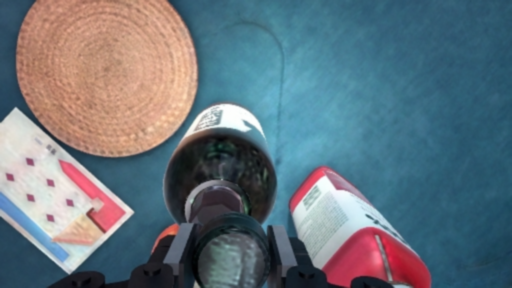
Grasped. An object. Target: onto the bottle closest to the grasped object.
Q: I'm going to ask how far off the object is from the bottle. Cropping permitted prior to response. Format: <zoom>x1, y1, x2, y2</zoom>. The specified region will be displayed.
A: <zoom>140, 128, 300, 288</zoom>
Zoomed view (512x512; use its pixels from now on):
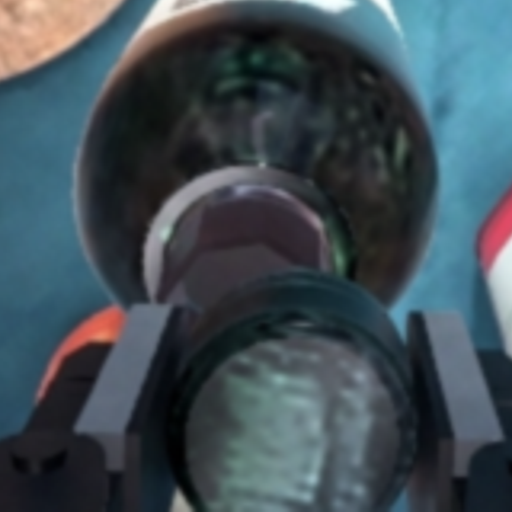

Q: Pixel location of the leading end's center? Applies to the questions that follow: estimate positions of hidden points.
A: (295, 376)

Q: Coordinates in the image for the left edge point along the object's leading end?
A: (180, 370)

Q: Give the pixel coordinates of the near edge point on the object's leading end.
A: (303, 266)

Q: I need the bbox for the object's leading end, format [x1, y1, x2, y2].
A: [180, 266, 408, 485]

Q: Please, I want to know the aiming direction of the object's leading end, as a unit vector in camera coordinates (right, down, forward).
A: [-0.05, -0.10, 0.99]

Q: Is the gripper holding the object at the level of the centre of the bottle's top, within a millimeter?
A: no

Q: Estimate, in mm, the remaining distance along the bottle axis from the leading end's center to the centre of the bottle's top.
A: 8 mm

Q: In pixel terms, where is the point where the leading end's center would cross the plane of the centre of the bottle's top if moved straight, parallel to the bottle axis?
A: (295, 346)

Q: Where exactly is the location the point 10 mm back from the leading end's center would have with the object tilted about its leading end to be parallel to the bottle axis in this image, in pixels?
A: (294, 418)

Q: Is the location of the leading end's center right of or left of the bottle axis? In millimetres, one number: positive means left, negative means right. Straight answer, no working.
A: -7

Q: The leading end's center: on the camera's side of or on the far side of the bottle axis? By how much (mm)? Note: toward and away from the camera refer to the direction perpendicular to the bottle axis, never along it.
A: 4 mm to the far side

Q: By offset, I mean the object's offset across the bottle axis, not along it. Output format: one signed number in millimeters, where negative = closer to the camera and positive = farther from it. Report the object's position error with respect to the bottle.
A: 4

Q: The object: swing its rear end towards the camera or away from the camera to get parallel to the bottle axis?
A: away

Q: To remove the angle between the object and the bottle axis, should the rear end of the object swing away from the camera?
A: yes

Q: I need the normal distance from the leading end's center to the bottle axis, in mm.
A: 8
